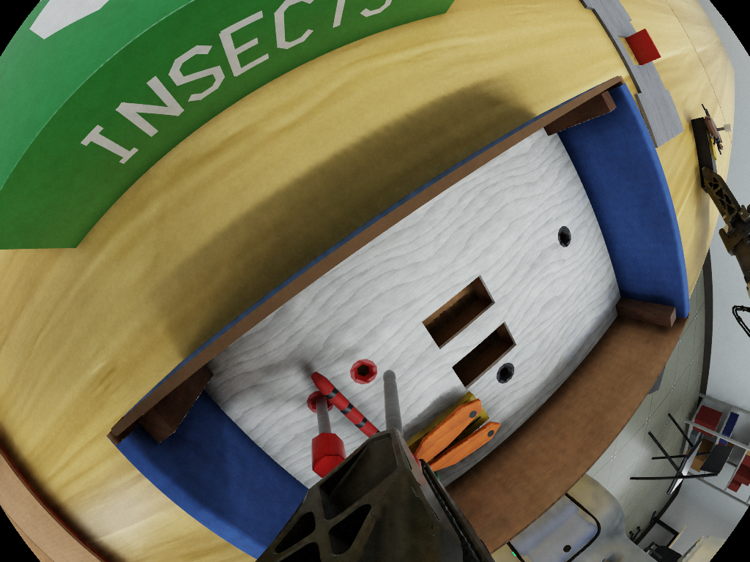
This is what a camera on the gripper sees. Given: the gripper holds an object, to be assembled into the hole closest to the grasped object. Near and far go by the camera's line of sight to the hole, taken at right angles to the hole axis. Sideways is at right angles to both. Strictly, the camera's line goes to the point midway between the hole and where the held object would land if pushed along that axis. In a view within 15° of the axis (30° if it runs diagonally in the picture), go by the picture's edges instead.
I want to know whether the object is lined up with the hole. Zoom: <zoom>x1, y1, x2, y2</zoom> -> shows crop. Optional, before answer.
<zoom>310, 300, 460, 450</zoom>
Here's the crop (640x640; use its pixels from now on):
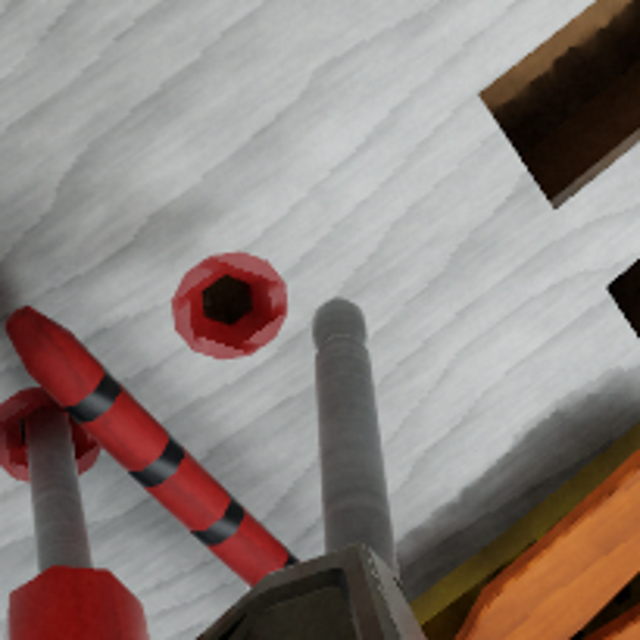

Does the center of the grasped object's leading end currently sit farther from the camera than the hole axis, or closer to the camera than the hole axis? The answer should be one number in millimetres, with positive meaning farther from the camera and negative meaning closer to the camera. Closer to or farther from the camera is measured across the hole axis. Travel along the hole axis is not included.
-2

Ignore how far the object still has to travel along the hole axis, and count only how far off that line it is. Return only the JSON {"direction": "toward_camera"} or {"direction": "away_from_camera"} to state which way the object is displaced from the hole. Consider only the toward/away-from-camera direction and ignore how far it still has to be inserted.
{"direction": "toward_camera"}

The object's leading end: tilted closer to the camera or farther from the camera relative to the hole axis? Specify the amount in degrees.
1° closer

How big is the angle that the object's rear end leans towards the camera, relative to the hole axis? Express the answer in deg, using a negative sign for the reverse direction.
-1

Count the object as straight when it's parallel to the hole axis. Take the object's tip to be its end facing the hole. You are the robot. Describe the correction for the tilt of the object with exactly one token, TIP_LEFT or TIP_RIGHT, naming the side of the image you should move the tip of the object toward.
TIP_LEFT

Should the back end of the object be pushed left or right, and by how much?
Right, 14°

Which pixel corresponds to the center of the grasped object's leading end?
[337, 304]

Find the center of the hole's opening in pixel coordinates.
[230, 306]

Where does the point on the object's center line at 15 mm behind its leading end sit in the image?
[347, 418]

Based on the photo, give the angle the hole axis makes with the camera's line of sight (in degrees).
25

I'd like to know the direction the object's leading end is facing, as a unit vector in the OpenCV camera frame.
[-0.01, -0.23, 0.97]

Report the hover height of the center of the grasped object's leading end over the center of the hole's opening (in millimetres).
13

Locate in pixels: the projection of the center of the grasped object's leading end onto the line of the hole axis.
[262, 371]

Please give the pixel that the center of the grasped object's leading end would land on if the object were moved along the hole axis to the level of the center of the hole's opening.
[296, 247]
